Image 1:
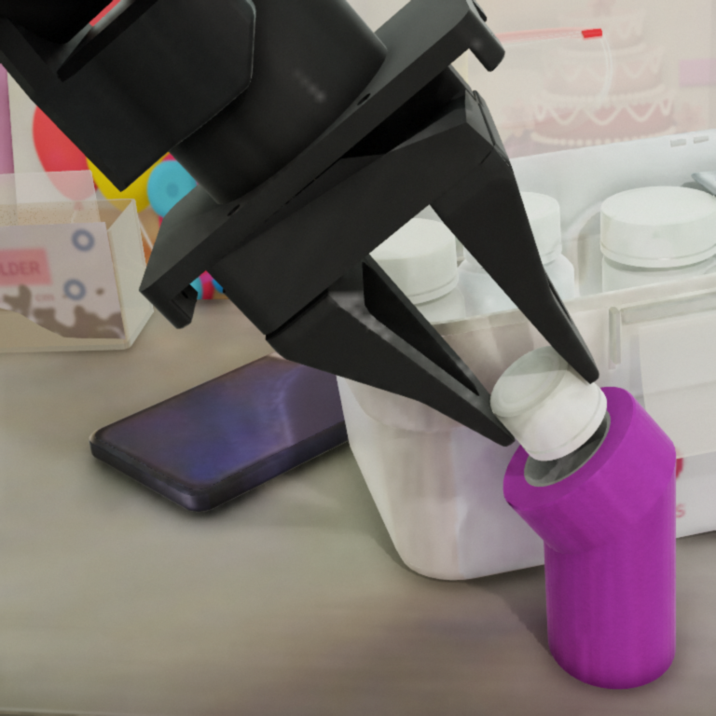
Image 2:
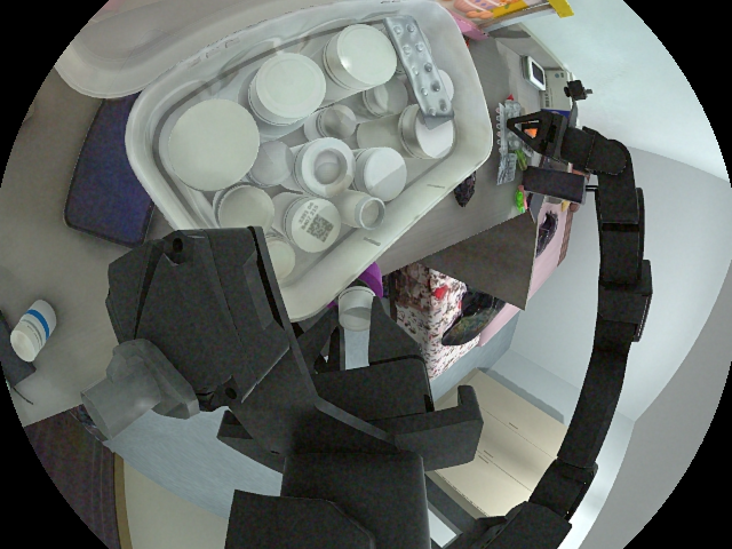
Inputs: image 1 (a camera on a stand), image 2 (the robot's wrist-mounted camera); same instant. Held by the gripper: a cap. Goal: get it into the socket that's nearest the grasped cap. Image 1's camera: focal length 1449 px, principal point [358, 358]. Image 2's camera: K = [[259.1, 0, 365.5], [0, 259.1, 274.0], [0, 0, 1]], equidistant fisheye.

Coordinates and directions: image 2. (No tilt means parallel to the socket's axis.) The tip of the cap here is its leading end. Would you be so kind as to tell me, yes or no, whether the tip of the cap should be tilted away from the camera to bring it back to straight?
Yes
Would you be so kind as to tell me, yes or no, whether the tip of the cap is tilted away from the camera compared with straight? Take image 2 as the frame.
No
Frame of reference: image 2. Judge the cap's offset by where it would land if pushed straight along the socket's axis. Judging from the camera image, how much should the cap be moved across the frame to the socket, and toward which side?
4.6 mm toward the left
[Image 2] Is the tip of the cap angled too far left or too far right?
Too far left
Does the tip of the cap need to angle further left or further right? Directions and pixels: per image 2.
Further right
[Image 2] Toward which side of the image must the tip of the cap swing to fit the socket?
Right
